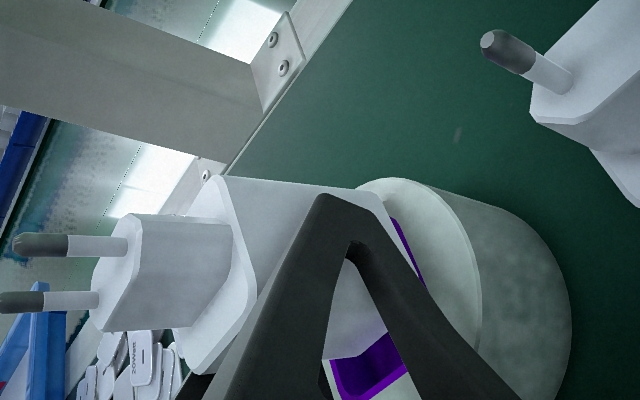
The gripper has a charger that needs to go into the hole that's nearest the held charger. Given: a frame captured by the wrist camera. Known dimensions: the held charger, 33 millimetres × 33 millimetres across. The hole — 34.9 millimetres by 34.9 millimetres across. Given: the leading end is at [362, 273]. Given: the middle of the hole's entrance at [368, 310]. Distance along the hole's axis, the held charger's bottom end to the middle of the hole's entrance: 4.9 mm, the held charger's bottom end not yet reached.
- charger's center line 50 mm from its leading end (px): [173, 274]
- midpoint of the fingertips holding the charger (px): [305, 249]
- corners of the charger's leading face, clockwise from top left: [374, 181], [431, 296], [350, 364], [308, 256]
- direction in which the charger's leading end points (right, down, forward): [0.80, 0.07, 0.60]
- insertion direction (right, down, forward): [0.79, 0.20, 0.58]
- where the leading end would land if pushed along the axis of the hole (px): [376, 276]
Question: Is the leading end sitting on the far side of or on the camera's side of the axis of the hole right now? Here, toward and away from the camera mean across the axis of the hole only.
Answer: camera's side
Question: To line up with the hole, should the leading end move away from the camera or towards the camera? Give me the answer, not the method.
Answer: away
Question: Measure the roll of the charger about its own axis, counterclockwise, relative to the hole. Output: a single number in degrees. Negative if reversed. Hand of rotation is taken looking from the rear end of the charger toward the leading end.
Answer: -1
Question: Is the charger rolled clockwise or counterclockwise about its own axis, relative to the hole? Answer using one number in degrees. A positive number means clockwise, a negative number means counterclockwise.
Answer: +1
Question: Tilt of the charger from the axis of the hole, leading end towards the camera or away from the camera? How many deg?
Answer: away, 1°
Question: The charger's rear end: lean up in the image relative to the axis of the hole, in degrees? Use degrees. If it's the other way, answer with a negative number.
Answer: -7
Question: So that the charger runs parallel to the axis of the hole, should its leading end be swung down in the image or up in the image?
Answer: down
